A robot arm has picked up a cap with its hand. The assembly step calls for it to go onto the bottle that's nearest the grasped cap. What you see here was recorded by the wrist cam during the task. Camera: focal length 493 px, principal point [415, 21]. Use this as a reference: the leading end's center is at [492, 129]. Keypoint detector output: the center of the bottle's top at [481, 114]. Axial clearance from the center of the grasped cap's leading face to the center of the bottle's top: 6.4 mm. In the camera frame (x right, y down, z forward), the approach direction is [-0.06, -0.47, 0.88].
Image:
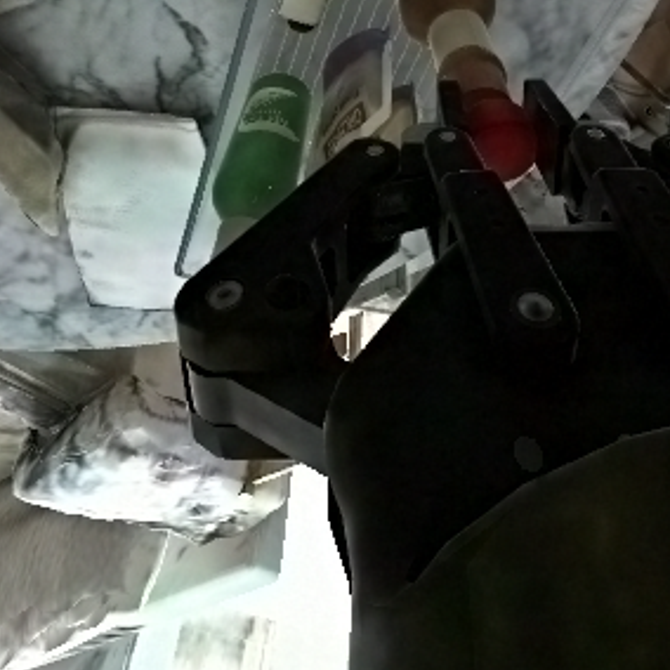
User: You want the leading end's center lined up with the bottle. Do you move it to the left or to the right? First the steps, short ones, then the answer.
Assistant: Leading end at [492, 129], bottle at [481, 114]
Gap along the axis ≈ 6.4 mm
Pushed straight on, it lands at [489, 116]
Its miss has a component of 6.4 px to the right
Scale that way ≈ 2.91 px/mm
Offset = 6.4 / 2.91 = 2.2 mm
Final answer: left
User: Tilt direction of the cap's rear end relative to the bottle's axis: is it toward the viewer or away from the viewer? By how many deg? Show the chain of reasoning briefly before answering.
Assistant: Leading end at [492, 129]
10 mm back along its center line: [498, 149]
If it were straight, that would be at [499, 150]
The difference has a component of 0.9 px toward the viewer
At about 2.35 px/mm, that's 0.9 / 2.35 = 0.4 mm
Its rear end leans asin(0.4 / 10) = 2° that way, so its leading end points away from the viewer
Final answer: toward, 2°
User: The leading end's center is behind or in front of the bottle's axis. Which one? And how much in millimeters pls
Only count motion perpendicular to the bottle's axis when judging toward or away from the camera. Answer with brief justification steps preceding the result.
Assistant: Leading end at [492, 129], bottle at [481, 114]
Gap along the axis ≈ 6.4 mm
Pushed straight on, it lands at [489, 116]
Its miss has a component of 4.4 px away from the viewer
Scale that way ≈ 2.25 px/mm
Offset = 4.4 / 2.25 = 2.0 mm
Final answer: behind, 2.0 mm
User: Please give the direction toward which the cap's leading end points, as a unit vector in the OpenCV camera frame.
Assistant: [-0.02, -0.45, 0.89]
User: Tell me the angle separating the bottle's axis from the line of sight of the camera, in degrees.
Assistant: 41°
